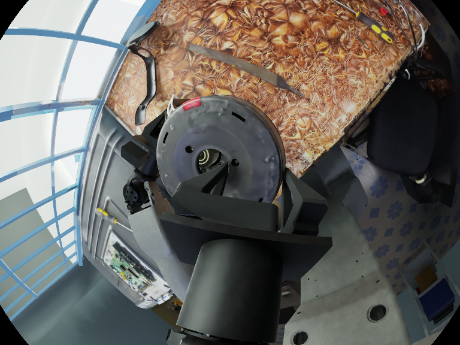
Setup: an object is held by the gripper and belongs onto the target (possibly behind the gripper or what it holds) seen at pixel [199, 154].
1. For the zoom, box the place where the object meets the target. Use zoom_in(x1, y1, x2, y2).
zoom_in(110, 40, 310, 240)
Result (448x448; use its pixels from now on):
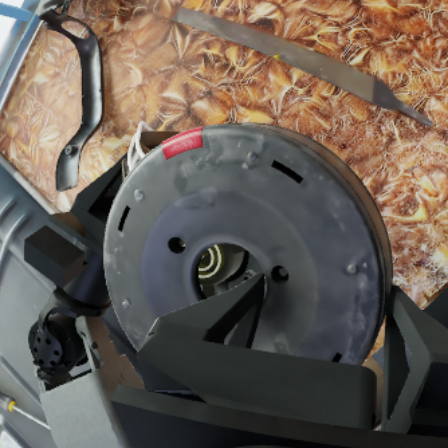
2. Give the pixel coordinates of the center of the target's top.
(200,256)
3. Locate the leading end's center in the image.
(245,269)
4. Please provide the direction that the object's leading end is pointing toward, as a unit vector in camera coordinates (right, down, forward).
[0.33, -0.34, 0.88]
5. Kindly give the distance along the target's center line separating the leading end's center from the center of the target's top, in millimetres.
10.2
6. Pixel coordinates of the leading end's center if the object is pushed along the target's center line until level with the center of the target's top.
(251,265)
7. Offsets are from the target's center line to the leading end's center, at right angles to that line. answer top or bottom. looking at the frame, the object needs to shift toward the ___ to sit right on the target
top
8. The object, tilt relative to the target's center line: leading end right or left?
Right
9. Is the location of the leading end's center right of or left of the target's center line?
Right
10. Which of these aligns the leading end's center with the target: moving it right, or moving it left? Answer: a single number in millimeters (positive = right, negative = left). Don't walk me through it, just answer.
-30.8
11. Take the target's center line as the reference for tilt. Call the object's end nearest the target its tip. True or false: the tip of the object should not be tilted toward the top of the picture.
True
